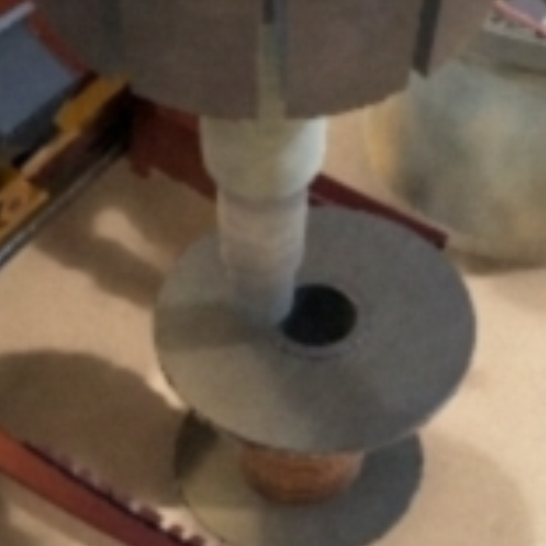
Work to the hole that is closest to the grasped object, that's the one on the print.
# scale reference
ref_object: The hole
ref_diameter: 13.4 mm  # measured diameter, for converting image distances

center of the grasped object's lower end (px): x=261, y=303
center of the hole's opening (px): x=315, y=314
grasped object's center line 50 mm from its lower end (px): x=263, y=126
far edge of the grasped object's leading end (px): x=263, y=278
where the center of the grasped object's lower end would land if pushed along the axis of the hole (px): x=261, y=320
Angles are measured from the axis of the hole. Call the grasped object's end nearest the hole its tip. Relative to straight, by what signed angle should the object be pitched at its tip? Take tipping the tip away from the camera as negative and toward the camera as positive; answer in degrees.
+10°
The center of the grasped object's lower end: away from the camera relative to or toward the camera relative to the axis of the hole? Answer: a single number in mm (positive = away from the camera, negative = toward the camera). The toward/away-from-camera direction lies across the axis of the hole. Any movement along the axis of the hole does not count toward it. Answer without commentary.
-2
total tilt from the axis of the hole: 10 deg
